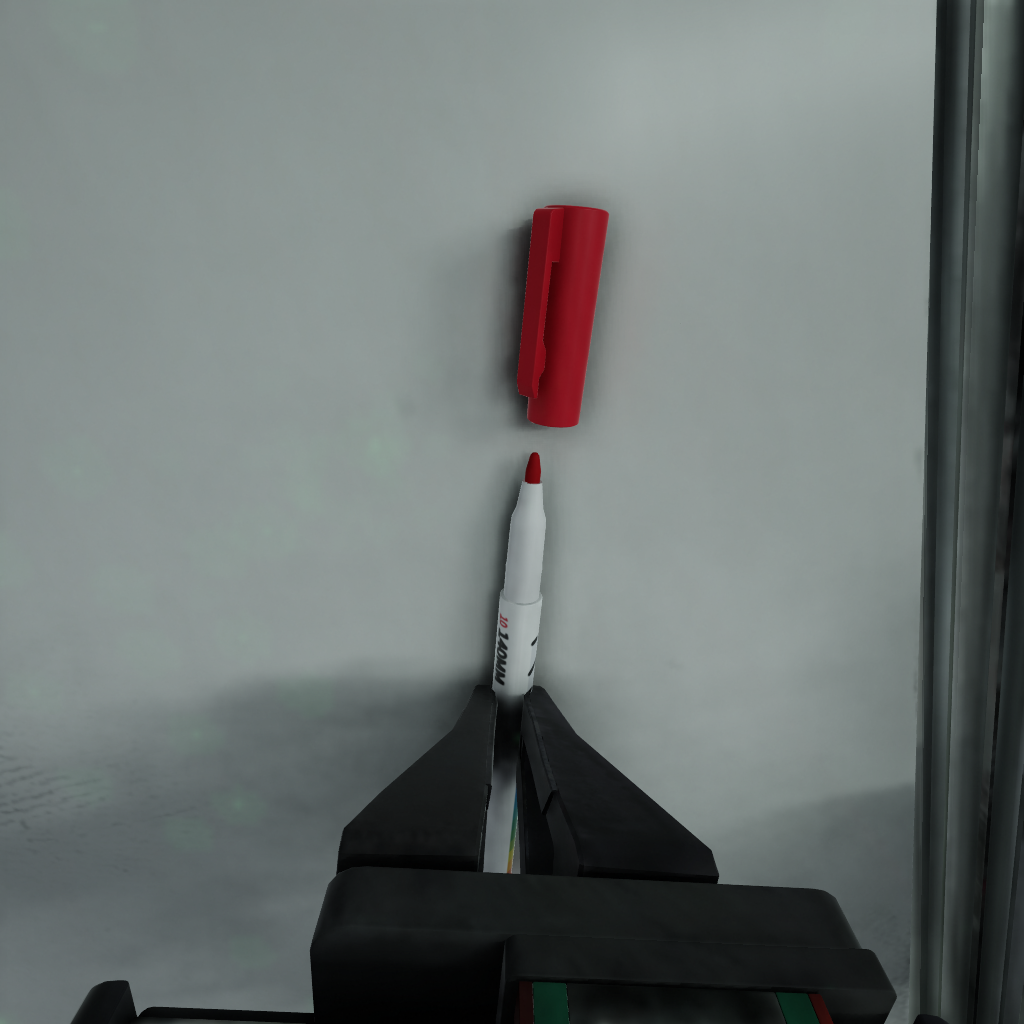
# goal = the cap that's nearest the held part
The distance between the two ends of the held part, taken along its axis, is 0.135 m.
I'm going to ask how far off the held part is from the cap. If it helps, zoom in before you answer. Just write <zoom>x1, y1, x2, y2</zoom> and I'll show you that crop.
<zoom>460, 400, 650, 590</zoom>
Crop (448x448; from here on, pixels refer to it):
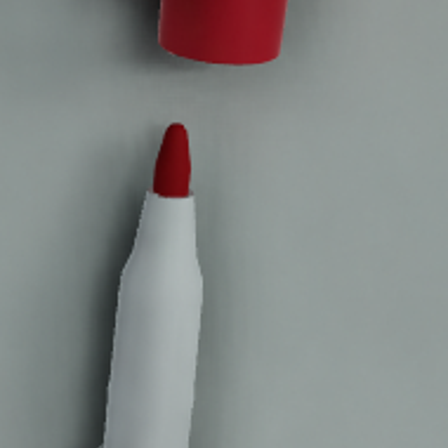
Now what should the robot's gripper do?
Move the held part 3.0 mm right. Then push it straight in.
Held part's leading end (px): (177, 123)
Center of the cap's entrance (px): (218, 49)
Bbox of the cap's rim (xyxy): [166, 35, 271, 63]
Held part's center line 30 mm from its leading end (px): (149, 413)
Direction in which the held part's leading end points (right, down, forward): [0.08, -0.93, -0.37]
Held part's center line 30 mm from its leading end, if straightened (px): (148, 410)
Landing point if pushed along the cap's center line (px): (185, 42)
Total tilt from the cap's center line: 1.1 degrees
